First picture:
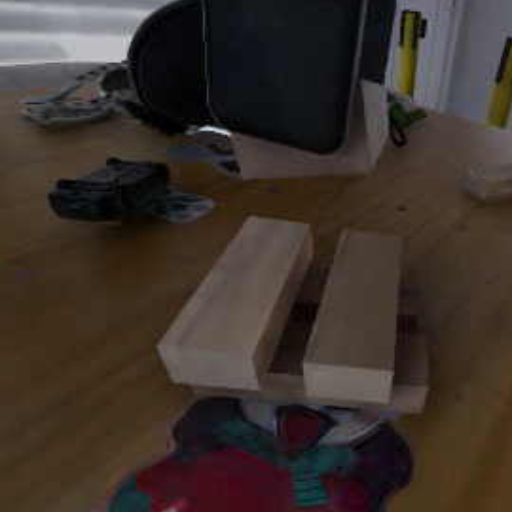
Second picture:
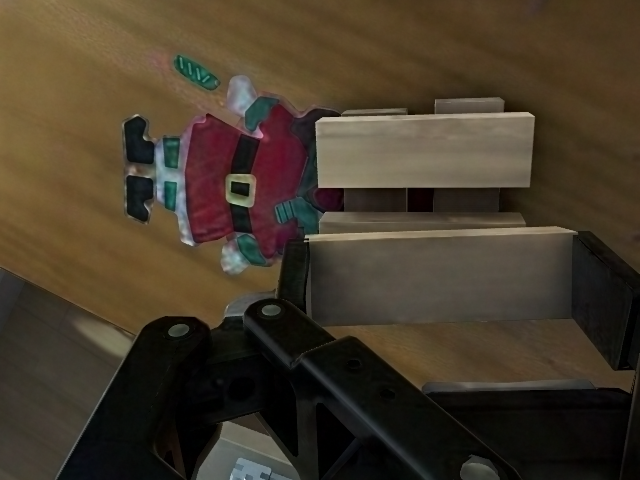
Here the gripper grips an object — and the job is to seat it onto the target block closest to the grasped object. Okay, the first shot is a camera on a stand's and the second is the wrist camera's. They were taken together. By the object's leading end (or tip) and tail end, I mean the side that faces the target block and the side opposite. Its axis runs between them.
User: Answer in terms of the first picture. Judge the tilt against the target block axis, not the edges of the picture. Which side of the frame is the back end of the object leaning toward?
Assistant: Left
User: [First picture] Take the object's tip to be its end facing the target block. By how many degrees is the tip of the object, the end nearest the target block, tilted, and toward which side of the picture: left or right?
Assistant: 9° to the right
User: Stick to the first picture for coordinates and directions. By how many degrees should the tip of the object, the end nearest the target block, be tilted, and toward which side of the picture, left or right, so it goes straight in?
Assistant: 9° to the left
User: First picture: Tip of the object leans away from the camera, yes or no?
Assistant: No
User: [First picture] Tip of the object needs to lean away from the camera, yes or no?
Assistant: Yes
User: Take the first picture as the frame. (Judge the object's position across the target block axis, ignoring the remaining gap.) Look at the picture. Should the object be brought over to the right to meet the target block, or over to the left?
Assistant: right
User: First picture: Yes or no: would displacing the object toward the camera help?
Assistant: Yes
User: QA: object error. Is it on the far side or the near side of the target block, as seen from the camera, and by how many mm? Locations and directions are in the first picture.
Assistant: Far side, 5.3 mm
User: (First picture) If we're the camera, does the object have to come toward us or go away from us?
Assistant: toward us
